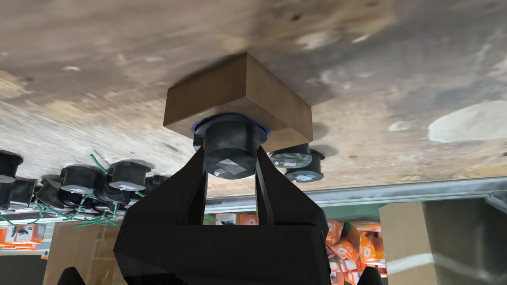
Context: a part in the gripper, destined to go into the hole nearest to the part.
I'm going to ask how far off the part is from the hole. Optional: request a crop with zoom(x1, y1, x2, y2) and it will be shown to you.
zoom(150, 70, 280, 200)
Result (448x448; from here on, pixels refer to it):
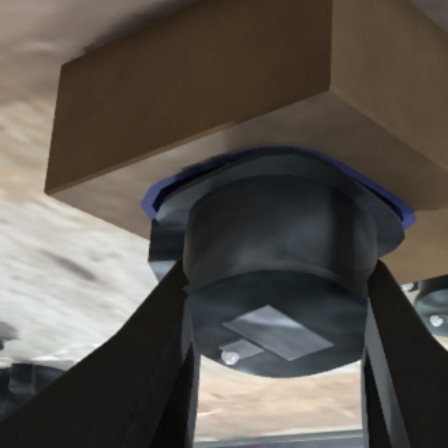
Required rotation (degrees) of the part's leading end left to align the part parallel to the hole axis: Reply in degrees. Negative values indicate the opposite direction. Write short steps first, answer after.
Leading end at (274, 223)
20 mm back along its center line: (271, 329)
If it were straight, that would be at (269, 336)
The difference has a component of 1.7 px right
At about 6.24 px/mm, that's 1.7 / 6.24 = 0.3 mm
Its back end leans asin(0.3 / 20) = 1° that way, so its leading end points left
Answer: -1
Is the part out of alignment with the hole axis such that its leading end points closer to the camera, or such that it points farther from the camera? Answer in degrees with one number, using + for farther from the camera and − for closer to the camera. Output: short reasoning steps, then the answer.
If it were straight, the part would be seen about 66° from end-on
It's seen about 57° from end-on
Its back end leans 66 - 57 = 9° closer to the camera, so its leading end points farther from the camera
Answer: +9
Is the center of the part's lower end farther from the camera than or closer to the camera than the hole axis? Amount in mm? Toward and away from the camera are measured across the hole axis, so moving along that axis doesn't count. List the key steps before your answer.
Leading end at (274, 223), hole at (274, 212)
Gap along the axis ≈ 3.9 mm
Pushed straight in, it lands at (275, 203)
Its miss has a component of 9.2 px closer to the camera
Scale that way ≈ 2.43 px/mm
Offset = 9.2 / 2.43 = 3.8 mm
Answer: Closer, 3.8 mm
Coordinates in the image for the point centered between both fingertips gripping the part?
(282, 285)
